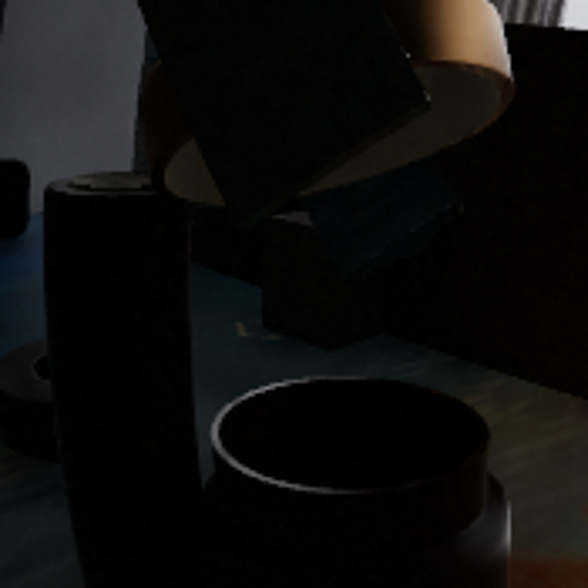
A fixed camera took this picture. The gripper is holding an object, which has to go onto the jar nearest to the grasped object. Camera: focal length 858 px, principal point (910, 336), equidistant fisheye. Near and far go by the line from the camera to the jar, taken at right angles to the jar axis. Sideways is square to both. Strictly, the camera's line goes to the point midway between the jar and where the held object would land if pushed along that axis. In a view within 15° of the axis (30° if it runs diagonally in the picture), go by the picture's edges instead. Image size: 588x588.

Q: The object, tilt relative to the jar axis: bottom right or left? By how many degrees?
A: Right, 17 deg
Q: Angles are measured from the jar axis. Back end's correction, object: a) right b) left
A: a
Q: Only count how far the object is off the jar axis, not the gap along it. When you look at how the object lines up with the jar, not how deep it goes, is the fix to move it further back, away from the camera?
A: Yes
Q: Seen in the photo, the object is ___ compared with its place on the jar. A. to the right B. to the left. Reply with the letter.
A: B
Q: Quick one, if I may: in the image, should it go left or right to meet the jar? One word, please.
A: right
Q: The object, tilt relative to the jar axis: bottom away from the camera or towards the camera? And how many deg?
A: Towards, 22 deg
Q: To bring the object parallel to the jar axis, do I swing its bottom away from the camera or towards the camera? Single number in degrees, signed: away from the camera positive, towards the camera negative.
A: +22
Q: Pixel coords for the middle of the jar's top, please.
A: (350, 426)
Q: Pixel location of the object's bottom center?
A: (333, 142)
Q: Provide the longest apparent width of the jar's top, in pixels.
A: 279 px
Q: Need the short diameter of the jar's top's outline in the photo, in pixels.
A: 116 px
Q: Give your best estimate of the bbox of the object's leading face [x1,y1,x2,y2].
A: [150, 60, 515, 208]
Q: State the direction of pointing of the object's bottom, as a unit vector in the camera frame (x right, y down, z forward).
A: [0.27, 0.96, 0.11]
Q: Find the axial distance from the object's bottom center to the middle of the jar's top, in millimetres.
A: 44 mm
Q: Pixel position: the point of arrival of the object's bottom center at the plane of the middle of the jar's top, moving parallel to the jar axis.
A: (322, 438)
